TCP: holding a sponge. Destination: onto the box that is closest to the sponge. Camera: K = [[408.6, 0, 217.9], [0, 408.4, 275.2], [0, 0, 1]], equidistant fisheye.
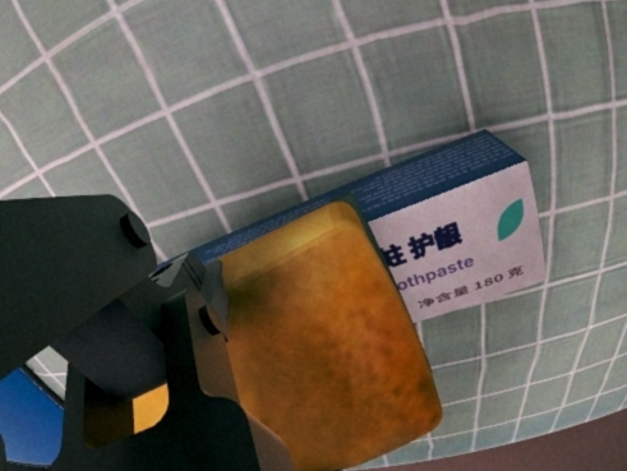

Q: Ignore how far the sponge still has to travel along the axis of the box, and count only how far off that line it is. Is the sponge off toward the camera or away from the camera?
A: toward the camera
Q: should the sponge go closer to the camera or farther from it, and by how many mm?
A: farther from the camera, 14.3 mm
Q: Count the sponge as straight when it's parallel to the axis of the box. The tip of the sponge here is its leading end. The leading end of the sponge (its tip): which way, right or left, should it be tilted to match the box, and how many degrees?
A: Left, 5°
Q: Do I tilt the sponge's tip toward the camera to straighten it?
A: Yes.
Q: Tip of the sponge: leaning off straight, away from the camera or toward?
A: Away
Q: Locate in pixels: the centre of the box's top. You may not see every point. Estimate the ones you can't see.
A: (266, 320)
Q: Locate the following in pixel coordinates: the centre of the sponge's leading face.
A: (257, 347)
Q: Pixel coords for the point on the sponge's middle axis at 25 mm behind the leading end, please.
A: (242, 397)
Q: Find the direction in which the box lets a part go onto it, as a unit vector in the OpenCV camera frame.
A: [0.18, -0.62, 0.76]
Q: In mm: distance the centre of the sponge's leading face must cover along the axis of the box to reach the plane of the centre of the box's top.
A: 27.2 mm
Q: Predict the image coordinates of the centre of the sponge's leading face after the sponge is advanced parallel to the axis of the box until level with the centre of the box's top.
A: (265, 293)
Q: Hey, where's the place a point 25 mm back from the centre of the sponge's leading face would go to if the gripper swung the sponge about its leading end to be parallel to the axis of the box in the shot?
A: (247, 411)
